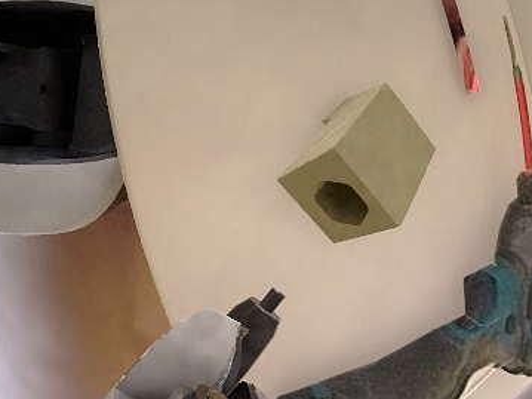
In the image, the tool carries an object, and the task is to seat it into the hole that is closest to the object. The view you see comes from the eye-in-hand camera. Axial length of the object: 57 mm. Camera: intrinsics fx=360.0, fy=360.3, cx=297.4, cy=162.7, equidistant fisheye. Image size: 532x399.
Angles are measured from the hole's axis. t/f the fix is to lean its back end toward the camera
true
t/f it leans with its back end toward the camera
false
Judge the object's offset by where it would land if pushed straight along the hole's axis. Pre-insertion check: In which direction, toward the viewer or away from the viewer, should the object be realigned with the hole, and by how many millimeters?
Toward the viewer, 11 mm
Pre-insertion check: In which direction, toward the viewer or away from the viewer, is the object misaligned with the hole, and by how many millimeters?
Away from the viewer, 11 mm
